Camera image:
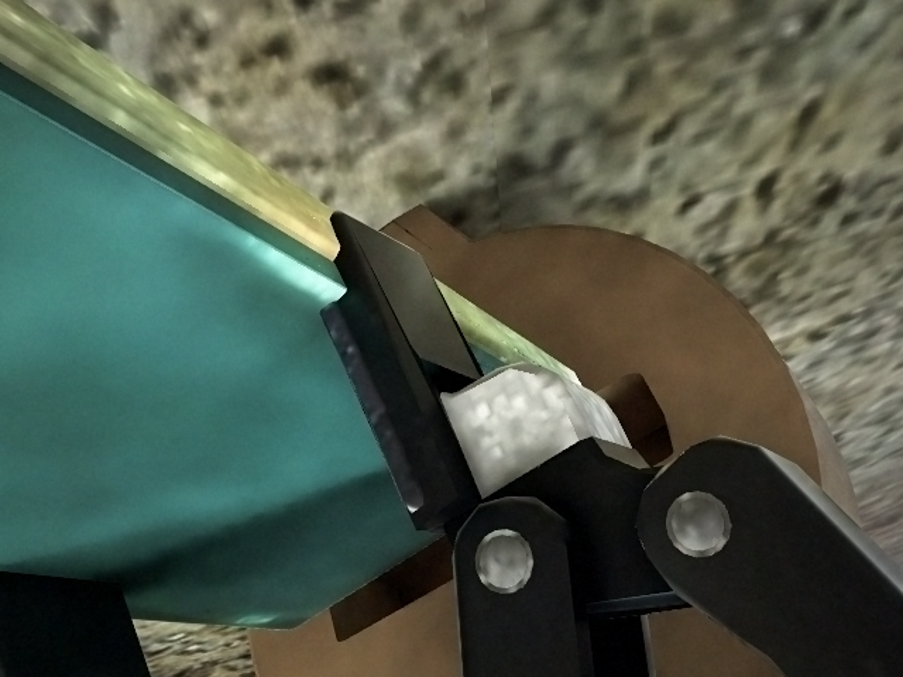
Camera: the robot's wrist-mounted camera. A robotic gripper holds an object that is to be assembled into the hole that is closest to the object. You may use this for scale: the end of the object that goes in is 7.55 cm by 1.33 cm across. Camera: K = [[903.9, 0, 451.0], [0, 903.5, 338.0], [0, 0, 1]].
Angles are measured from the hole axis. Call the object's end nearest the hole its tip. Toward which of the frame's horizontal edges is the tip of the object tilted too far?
Toward the top edge
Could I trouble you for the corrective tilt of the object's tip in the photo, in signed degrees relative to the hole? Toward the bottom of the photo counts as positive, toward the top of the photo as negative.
+3°
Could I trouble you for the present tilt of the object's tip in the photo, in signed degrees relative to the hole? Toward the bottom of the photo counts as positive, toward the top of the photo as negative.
-3°
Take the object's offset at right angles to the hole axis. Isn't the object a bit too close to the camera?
No
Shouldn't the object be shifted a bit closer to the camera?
Yes
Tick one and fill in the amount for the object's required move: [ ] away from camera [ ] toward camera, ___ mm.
Toward camera, 2.6 mm
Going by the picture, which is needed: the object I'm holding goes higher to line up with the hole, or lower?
higher
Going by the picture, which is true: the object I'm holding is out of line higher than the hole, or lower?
lower
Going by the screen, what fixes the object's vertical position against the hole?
Bring it higher
